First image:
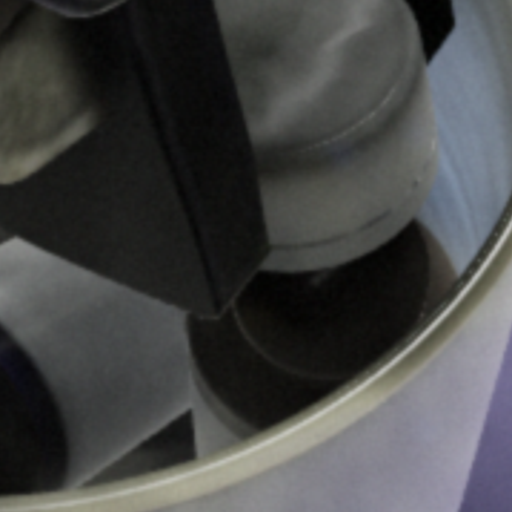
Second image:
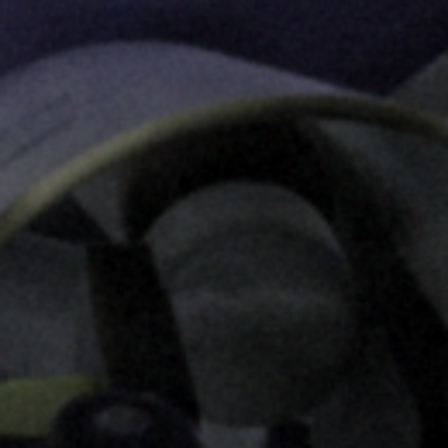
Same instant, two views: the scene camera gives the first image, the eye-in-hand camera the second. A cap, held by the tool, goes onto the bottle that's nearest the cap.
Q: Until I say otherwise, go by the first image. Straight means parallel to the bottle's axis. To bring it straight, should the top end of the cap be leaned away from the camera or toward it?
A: Lean it 9 degrees toward the camera.
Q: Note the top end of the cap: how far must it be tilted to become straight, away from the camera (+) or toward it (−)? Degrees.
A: -9°
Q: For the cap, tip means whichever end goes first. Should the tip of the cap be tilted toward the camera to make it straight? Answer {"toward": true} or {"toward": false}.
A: {"toward": false}
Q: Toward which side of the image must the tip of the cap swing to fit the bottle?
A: Left
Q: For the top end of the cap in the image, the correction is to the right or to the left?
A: right
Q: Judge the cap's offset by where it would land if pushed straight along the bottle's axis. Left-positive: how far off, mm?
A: 2.6 mm
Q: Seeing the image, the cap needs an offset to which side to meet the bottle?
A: The right
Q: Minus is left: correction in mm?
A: 2.6 mm
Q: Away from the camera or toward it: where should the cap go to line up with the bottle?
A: Toward it
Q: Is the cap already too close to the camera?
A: No
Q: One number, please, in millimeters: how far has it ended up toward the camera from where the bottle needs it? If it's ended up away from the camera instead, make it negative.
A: -5.1 mm
